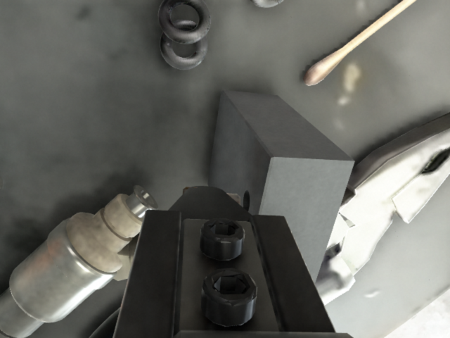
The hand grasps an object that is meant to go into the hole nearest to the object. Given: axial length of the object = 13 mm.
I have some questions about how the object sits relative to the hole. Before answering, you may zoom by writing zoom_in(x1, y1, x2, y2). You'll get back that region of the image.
zoom_in(190, 150, 290, 250)
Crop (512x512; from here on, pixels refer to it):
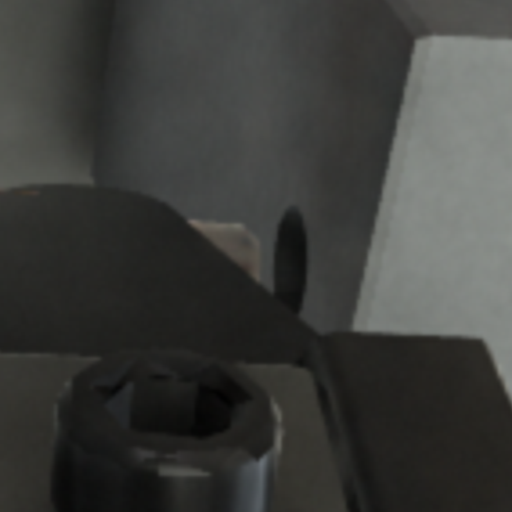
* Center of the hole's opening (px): (290, 265)
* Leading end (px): (258, 270)
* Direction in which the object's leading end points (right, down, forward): [1.00, 0.04, 0.05]
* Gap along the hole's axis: 2.8 mm
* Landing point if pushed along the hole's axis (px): (317, 271)
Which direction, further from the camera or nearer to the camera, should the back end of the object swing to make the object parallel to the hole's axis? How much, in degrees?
12° nearer
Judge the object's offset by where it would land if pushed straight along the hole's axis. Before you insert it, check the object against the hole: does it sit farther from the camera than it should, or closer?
Closer
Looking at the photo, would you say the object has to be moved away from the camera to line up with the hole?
Yes
